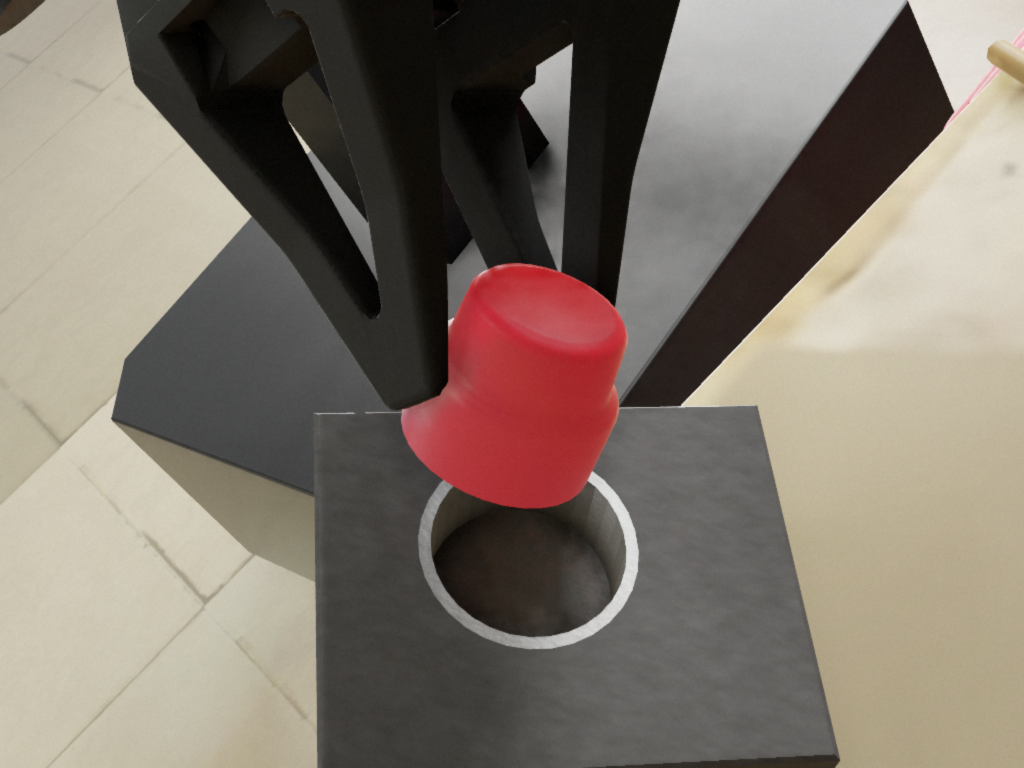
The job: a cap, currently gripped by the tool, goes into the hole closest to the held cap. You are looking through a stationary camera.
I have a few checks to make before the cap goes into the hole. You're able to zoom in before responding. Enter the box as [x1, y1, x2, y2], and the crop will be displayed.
[180, 170, 700, 690]
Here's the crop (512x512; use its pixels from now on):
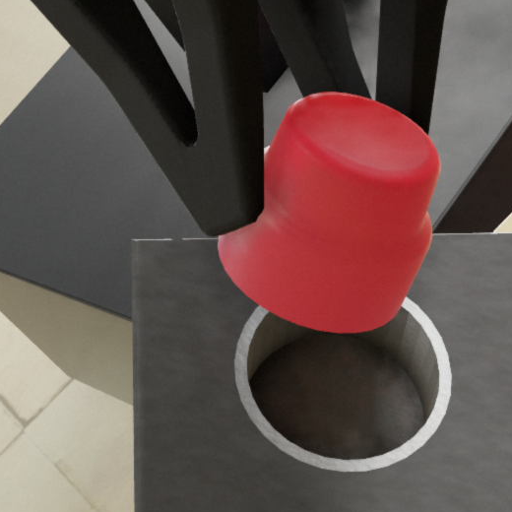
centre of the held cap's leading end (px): (310, 269)
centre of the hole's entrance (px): (343, 368)
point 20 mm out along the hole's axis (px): (356, 309)
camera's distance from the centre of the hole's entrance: 25.4 cm
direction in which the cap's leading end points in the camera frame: [-0.32, 0.77, 0.55]
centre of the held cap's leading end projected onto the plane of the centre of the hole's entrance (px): (302, 322)
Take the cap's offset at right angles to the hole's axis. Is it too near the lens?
No
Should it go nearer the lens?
Yes
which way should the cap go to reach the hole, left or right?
right
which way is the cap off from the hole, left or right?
left
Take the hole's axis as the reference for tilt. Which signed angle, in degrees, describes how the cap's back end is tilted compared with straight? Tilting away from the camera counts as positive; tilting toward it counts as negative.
+19°
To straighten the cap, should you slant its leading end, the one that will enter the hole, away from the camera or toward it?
away
